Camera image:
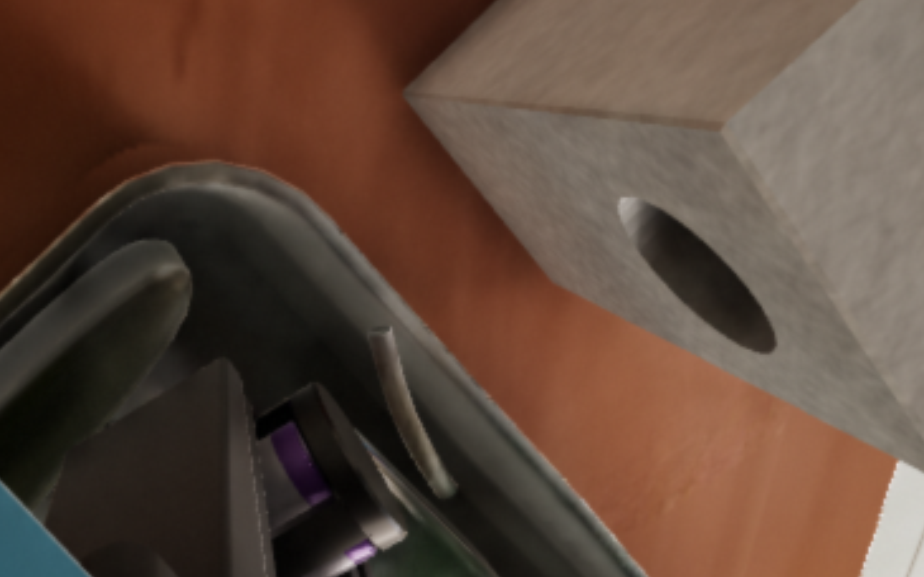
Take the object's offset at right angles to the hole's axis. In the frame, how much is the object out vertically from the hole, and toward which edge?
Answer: 10.2 mm, toward the top edge
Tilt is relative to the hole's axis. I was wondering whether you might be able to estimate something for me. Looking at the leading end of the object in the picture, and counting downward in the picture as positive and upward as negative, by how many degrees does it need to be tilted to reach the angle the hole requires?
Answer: -11.4°
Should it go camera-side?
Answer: No.
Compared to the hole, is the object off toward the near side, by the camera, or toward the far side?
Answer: Toward the near side, 2.8 mm.
